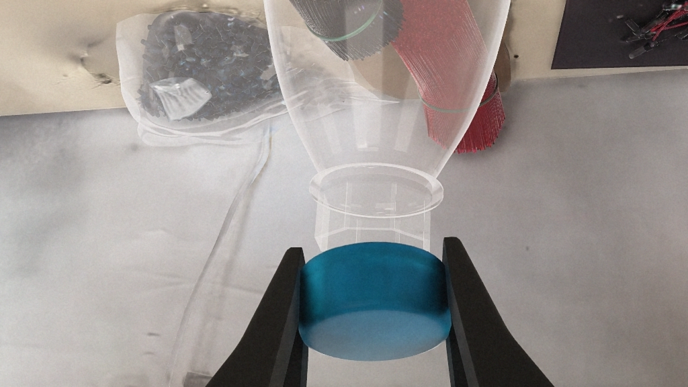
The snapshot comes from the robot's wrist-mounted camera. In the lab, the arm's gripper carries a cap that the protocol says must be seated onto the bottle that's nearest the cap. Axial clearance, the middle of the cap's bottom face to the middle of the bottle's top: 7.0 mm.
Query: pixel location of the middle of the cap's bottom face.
(372, 276)
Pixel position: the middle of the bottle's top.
(373, 246)
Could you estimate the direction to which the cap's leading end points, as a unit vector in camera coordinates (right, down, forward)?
[-0.02, -0.84, 0.54]
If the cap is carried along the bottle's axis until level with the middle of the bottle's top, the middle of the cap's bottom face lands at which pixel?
(374, 246)
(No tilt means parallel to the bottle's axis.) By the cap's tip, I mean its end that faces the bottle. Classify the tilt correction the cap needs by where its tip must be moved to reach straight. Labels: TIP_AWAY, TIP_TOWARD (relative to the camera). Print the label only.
TIP_TOWARD
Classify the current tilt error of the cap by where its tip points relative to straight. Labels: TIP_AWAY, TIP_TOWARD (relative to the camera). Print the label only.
TIP_AWAY
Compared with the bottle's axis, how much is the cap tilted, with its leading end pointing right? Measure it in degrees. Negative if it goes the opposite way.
-5
